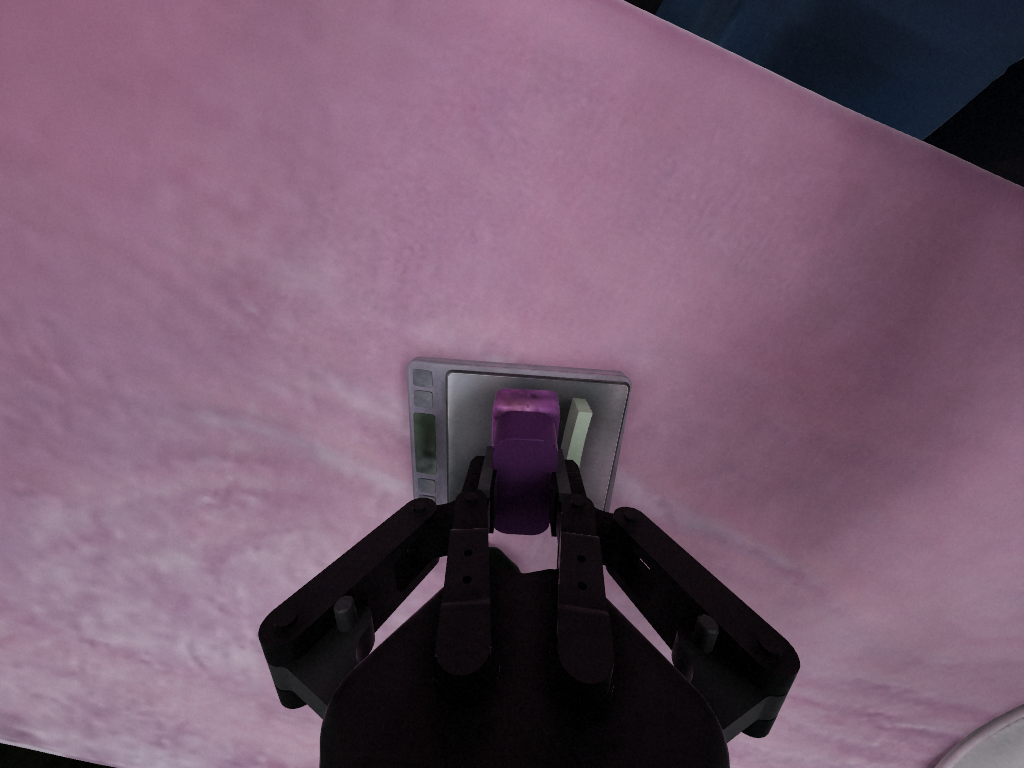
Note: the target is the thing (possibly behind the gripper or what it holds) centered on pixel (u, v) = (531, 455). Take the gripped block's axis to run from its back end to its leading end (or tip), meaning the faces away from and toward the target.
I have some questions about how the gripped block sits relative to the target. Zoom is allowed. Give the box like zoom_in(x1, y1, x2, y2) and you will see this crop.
zoom_in(330, 270, 690, 630)
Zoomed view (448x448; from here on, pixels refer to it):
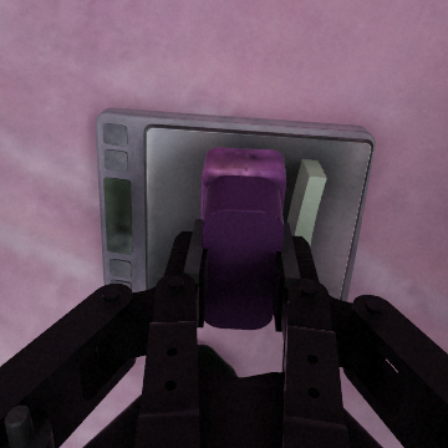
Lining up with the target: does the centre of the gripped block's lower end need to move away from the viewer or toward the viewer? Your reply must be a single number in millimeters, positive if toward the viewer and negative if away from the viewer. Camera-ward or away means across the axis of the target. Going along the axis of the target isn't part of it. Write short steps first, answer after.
Leading end at x=241, y=207, target at x=251, y=230
Gap along the axis ≈ 7.8 mm
Pushed straight on, it lands at x=241, y=199
Its miss has a component of 31.2 px toward the viewer
Scale that way ≈ 1.88 px/mm
Offset = 31.2 / 1.88 = 16.6 mm
So: -16.6
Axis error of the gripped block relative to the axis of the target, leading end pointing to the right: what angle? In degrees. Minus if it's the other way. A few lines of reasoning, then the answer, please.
Leading end at x=241, y=207
30 mm back along its center line: x=241, y=256
If it were straight, that would be at x=243, y=246
The difference has a component of 2.6 px to the left
At about 2.61 px/mm, that's 2.6 / 2.61 = 1.0 mm
Its back end leans asin(1.0 / 30) = 2° that way, so its leading end points to the right
So: 2
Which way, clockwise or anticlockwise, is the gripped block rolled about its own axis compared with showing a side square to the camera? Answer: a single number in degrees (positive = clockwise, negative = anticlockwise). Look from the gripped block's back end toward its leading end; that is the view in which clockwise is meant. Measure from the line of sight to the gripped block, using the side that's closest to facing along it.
3
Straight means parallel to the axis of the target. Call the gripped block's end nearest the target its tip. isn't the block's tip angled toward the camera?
yes
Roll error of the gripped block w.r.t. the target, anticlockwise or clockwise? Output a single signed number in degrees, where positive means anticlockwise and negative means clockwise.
1
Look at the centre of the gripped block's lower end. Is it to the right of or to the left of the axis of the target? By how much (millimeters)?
3.8 mm left
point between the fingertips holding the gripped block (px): x=241, y=250
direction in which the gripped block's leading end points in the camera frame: [0.03, -0.49, 0.87]
